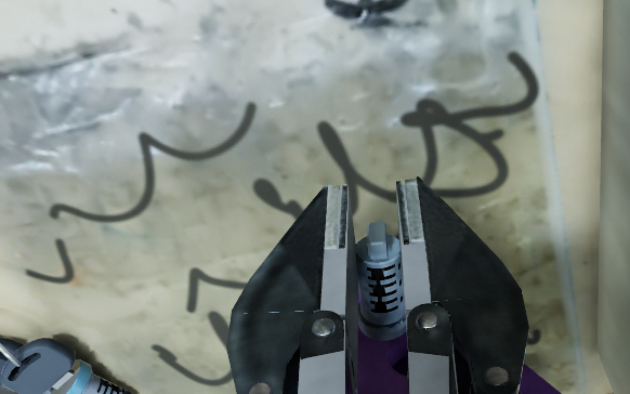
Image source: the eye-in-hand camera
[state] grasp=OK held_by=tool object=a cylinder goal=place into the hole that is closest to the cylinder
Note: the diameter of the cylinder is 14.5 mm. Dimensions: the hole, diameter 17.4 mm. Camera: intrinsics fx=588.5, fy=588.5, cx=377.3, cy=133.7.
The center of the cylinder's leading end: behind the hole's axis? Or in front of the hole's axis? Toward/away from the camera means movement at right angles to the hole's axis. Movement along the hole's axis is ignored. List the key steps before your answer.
Leading end at [384, 320], hole at [415, 352]
Gap along the axis ≈ 19.0 mm
Pushed straight in, it lands at [390, 368]
Its miss has a component of 13.2 px toward the viewer
Scale that way ≈ 2.74 px/mm
Offset = 13.2 / 2.74 = 4.8 mm
Answer: in front
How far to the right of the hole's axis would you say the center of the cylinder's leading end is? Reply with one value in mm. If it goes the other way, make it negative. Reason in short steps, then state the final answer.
Leading end at [384, 320], hole at [415, 352]
Gap along the axis ≈ 19.0 mm
Pushed straight in, it lands at [390, 368]
Its miss has a component of 26.8 px to the left
Scale that way ≈ 3.38 px/mm
Offset = 26.8 / 3.38 = 7.9 mm
Answer: -7.9
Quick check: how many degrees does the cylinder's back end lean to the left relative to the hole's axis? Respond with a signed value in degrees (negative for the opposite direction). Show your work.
Leading end at [384, 320]
30 mm back along its center line: [377, 235]
If it were straight, that would be at [374, 234]
The difference has a component of 3.0 px to the right
At about 3.95 px/mm, that's 3.0 / 3.95 = 0.8 mm
Its back end leans asin(0.8 / 30) = 2° that way, so its leading end points to the left
Answer: -2
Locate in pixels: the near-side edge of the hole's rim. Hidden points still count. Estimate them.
[418, 376]
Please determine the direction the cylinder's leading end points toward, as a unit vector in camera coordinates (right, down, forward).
[0.07, 0.88, 0.48]
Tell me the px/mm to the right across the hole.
3.3
